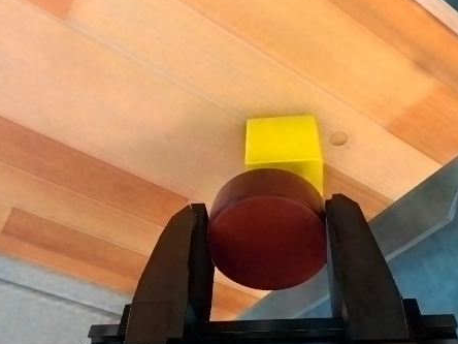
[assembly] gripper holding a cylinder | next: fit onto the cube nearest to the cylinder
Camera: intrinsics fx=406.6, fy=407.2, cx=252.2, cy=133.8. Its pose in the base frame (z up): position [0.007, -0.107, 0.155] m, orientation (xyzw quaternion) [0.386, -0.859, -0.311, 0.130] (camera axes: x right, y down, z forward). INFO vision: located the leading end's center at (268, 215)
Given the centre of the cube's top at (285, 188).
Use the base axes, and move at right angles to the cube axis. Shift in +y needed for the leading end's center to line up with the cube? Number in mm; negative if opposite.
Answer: -4.1
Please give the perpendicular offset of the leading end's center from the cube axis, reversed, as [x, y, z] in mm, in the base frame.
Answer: [-5.9, -4.1, 0.0]
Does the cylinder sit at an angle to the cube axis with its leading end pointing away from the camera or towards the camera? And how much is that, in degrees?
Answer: 13 deg away
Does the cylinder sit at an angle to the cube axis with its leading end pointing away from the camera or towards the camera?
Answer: away
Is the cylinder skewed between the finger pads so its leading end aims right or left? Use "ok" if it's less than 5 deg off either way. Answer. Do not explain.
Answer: ok
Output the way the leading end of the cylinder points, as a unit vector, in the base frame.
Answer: [-0.19, 0.13, -0.97]
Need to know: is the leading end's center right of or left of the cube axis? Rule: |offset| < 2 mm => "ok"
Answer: left
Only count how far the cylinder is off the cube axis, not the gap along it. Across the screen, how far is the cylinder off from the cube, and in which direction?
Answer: 6.8 mm to the left
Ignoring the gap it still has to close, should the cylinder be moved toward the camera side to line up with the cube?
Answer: No
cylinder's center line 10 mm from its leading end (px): (268, 233)
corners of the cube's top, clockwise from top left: (245, 164), (323, 160), (322, 210), (252, 214)
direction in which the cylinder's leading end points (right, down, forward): [0.05, -0.44, 0.90]
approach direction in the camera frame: [0.02, -0.63, 0.77]
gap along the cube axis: 14.9 mm
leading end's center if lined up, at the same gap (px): (287, 218)
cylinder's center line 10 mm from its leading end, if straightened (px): (269, 238)
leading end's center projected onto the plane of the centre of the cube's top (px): (268, 185)
